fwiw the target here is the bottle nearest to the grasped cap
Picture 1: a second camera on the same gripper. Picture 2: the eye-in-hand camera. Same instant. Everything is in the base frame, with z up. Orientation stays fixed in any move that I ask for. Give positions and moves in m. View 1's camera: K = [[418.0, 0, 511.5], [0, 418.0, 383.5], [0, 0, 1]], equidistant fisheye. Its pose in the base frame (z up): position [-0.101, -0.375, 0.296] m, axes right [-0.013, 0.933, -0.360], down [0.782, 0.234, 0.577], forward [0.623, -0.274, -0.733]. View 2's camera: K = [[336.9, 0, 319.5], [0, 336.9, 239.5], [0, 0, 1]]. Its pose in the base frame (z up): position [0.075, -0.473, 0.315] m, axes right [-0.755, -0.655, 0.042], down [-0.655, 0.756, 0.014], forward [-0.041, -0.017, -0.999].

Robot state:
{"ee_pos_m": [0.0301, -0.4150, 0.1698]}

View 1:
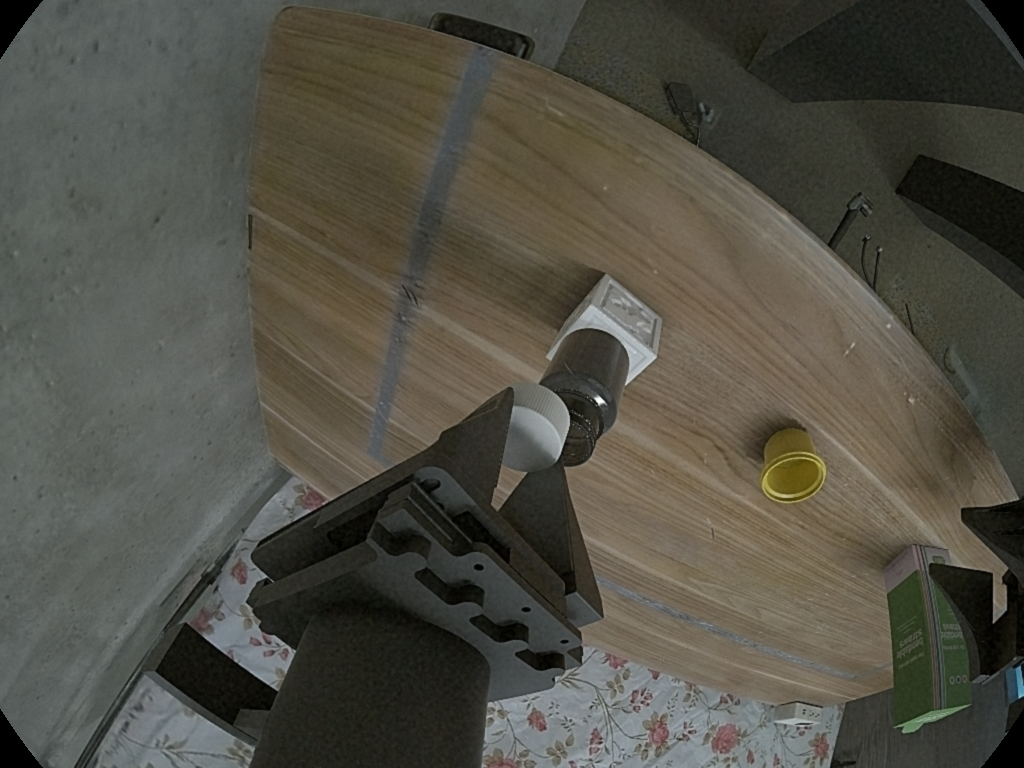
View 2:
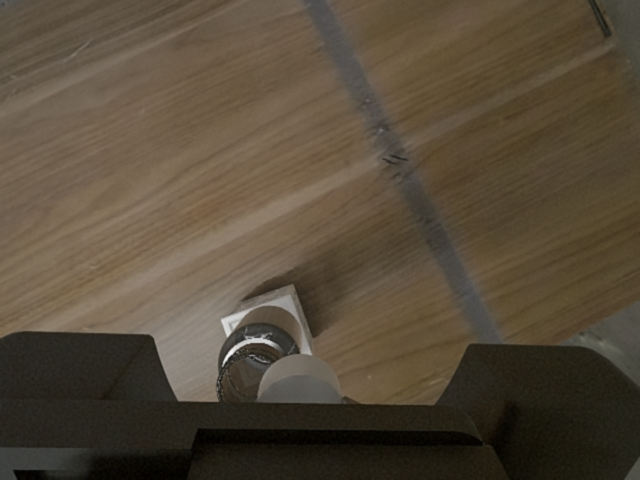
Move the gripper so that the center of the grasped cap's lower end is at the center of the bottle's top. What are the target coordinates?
[0.0475, -0.4004, 0.1656]
